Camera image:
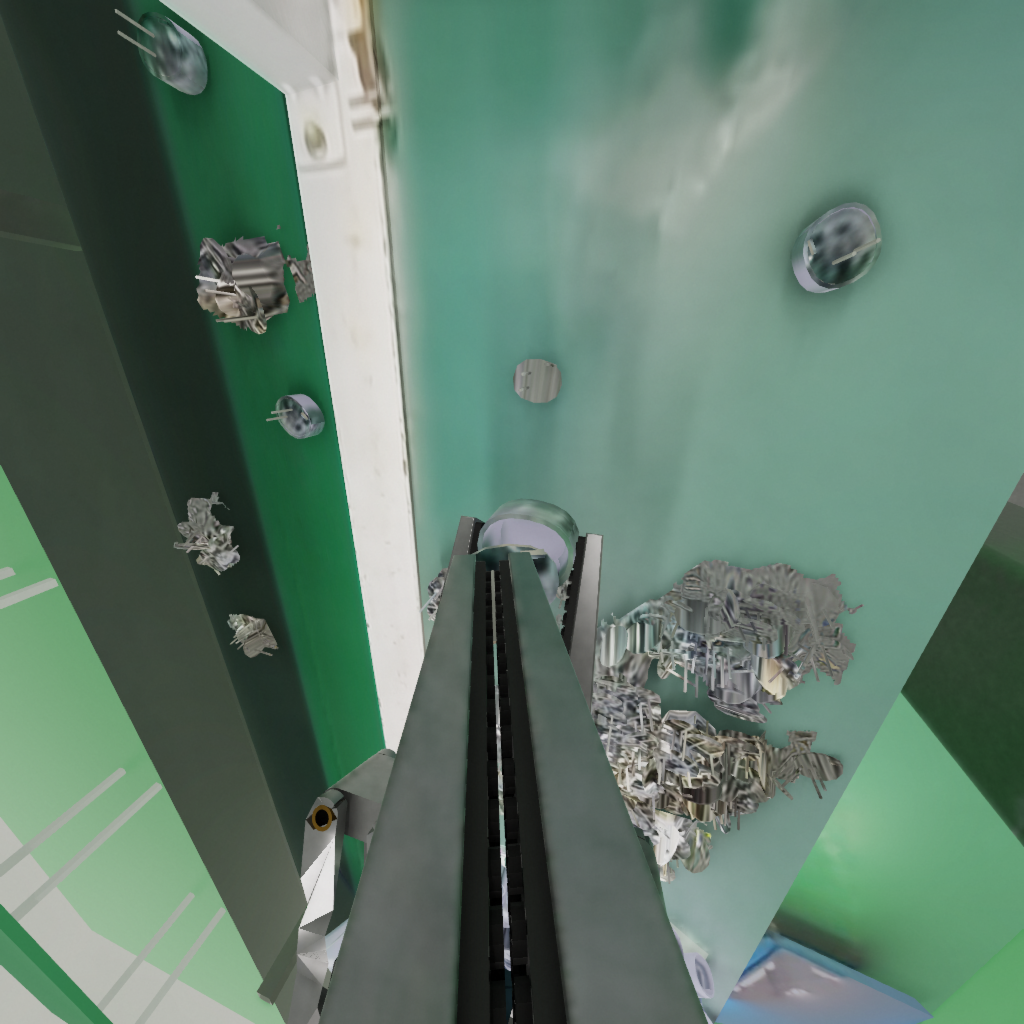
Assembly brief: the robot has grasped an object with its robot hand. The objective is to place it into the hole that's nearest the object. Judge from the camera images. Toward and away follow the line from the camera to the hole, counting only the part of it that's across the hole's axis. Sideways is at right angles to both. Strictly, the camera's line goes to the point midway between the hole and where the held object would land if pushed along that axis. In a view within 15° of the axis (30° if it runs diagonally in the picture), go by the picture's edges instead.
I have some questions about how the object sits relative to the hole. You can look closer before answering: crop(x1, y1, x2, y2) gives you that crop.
crop(450, 480, 620, 650)
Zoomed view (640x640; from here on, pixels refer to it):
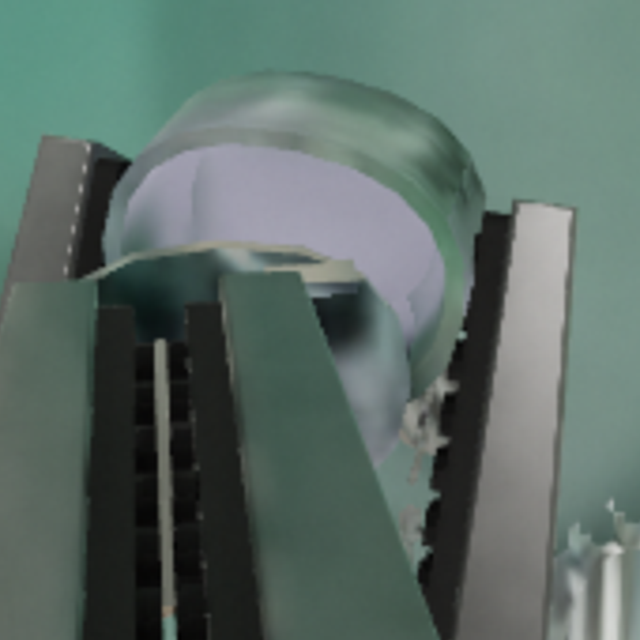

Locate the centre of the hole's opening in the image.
(277, 278)

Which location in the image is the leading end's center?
(219, 383)

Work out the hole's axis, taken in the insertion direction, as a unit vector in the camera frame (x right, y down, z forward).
[0.28, -0.37, 0.89]

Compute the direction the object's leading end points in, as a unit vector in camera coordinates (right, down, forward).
[-0.07, -0.35, 0.94]

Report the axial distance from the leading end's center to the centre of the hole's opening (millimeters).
15 mm

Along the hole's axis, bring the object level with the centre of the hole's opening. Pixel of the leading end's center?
(277, 276)

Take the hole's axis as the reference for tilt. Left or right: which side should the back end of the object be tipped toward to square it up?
Left

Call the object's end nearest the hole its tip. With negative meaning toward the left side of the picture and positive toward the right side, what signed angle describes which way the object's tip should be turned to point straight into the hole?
+17.2°

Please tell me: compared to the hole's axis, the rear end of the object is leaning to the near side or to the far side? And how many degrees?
Near side, 10.3 deg

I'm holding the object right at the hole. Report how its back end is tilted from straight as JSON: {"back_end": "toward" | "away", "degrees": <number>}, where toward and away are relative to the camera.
{"back_end": "toward", "degrees": 10.3}
